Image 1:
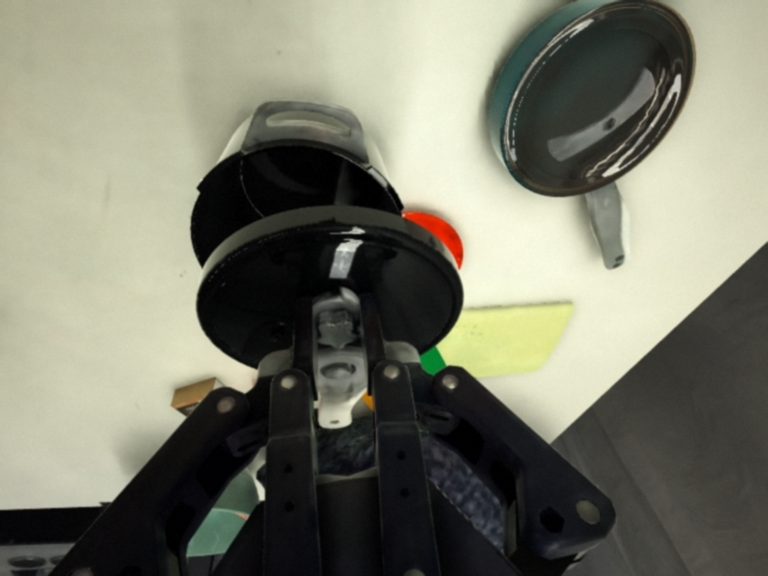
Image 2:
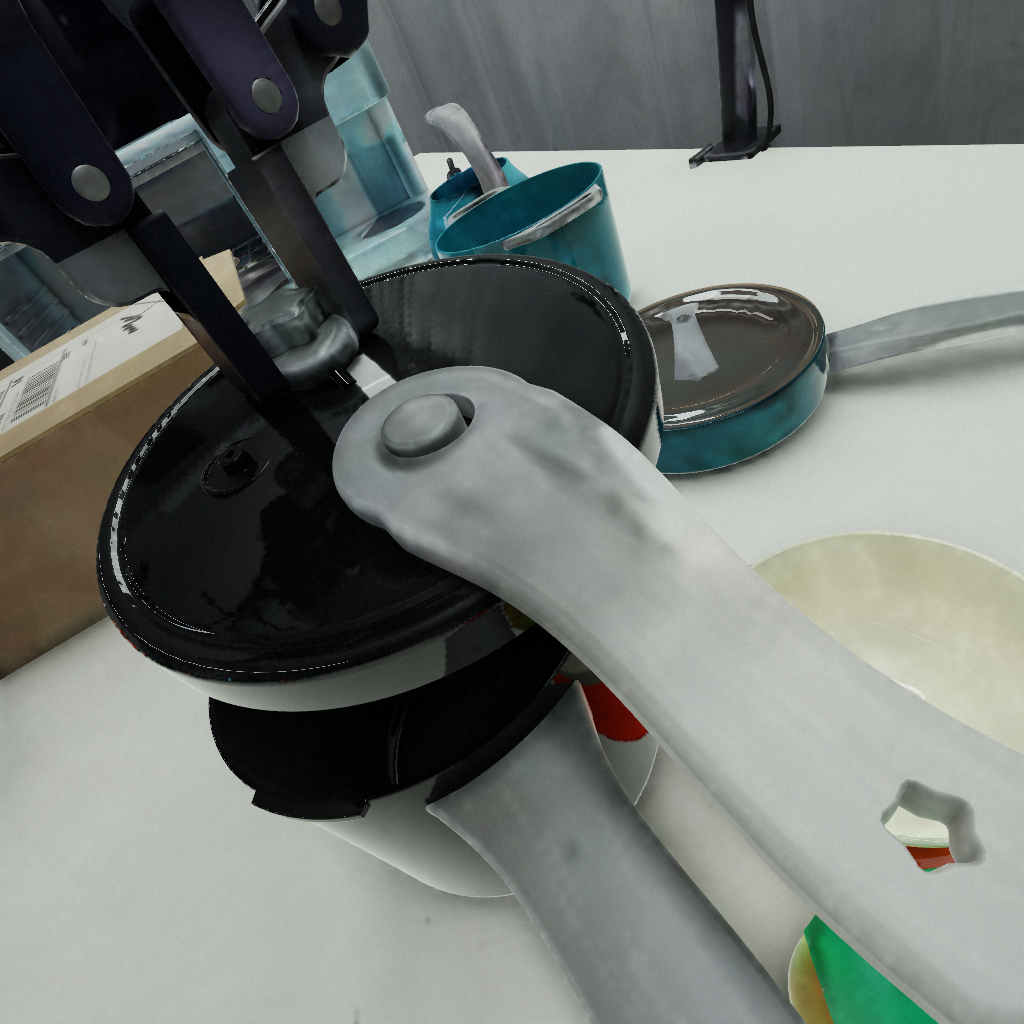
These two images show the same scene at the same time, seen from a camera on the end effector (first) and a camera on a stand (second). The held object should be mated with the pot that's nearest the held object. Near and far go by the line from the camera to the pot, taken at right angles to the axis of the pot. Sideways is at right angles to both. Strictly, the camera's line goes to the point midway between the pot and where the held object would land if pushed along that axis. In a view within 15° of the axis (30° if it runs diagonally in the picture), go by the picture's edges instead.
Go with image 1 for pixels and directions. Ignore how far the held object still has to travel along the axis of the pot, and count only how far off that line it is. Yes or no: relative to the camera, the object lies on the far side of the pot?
Yes
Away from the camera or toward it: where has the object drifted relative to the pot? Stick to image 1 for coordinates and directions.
Away from it
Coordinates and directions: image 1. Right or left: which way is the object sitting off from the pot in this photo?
right
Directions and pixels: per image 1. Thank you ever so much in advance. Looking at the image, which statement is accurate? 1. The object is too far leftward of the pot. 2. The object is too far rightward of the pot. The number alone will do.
2
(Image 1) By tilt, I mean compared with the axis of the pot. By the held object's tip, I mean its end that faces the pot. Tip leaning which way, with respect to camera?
Toward the camera.
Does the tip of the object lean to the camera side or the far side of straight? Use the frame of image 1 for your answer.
It leans to the camera side, by 9°.
